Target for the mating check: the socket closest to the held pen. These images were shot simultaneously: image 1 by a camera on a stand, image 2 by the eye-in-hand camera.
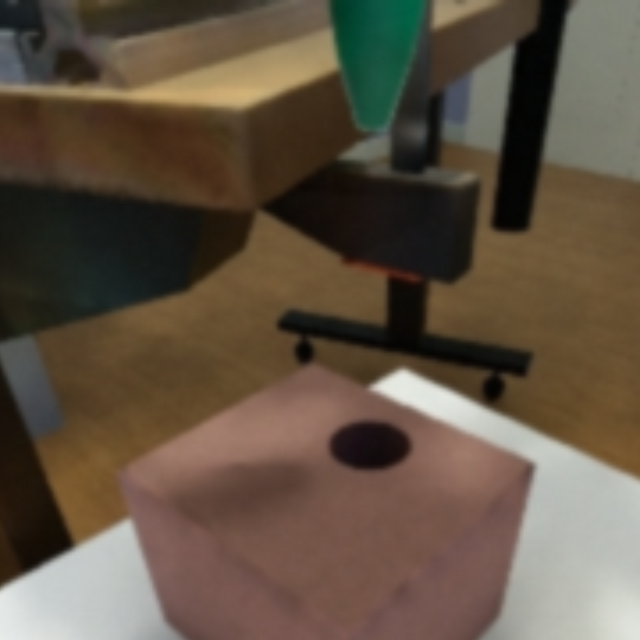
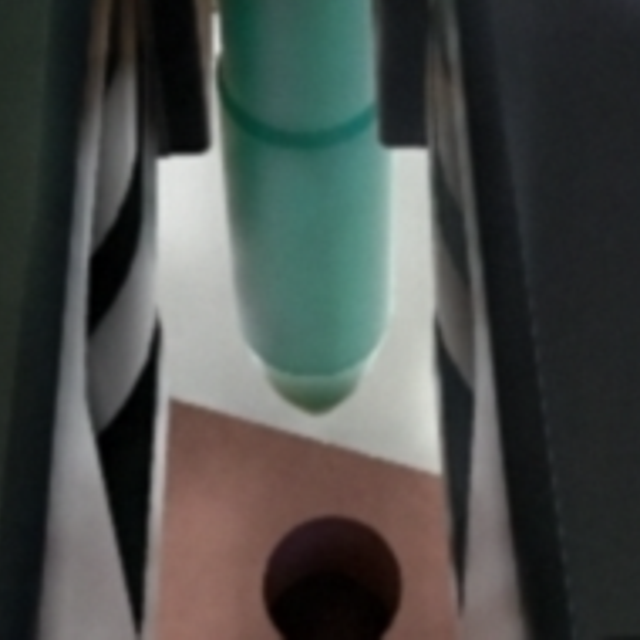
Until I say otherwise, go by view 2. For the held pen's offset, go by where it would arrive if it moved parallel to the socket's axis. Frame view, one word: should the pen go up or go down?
down
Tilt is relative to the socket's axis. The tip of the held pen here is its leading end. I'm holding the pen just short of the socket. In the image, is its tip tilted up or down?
Down
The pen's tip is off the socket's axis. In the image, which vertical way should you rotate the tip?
Up
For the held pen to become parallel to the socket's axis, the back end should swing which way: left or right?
Right
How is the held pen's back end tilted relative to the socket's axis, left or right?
Left
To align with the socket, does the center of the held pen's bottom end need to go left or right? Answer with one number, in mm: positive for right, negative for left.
1.8
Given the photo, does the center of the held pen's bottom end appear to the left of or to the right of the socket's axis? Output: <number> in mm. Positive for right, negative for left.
-1.8
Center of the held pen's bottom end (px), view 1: [372, 129]
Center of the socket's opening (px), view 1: [369, 444]
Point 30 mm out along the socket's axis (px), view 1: [373, 195]
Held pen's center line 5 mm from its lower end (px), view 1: [374, 67]
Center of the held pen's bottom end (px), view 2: [316, 395]
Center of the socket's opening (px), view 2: [332, 586]
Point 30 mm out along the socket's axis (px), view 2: [341, 471]
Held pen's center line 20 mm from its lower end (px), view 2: [311, 255]
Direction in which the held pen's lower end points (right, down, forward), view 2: [-0.02, 0.62, 0.78]
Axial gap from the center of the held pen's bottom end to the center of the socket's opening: 34.8 mm
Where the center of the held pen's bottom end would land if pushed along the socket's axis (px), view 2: [310, 537]
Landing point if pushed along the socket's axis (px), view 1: [369, 426]
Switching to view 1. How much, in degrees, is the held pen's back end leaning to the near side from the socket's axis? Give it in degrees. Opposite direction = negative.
-7
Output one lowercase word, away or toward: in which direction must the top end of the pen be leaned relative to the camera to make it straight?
toward
